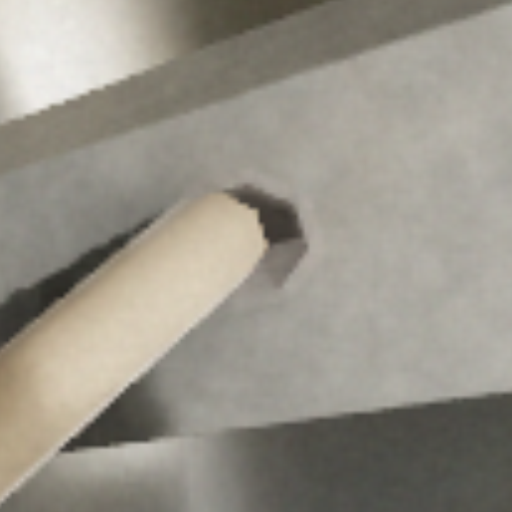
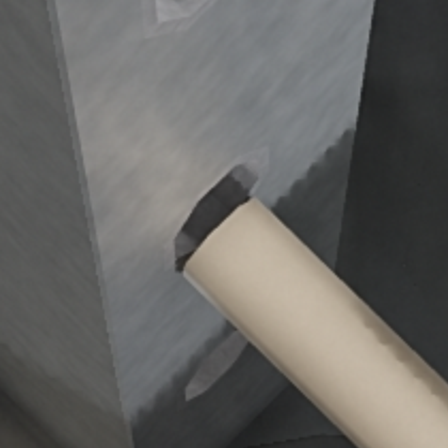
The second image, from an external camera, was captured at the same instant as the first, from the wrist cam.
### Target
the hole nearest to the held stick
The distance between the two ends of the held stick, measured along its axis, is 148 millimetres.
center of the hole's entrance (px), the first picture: [237, 243]
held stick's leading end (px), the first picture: [212, 239]
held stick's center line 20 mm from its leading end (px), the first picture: [118, 321]
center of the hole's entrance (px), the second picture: [217, 208]
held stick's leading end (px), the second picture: [218, 236]
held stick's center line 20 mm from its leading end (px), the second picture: [358, 372]
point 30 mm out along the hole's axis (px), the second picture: [436, 402]
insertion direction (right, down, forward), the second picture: [-0.72, -0.66, 0.22]
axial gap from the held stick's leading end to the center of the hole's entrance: 1.8 mm
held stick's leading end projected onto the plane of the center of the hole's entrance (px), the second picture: [205, 224]
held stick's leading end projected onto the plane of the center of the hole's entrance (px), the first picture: [218, 233]

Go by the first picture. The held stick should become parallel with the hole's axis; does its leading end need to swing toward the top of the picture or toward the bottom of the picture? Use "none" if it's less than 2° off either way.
down

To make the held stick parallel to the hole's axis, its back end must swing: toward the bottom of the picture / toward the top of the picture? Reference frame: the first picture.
up

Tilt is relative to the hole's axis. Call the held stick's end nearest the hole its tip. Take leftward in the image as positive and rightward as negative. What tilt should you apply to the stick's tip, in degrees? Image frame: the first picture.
6.6°

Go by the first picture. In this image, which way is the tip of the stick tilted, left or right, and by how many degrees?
Right, 6.6 degrees
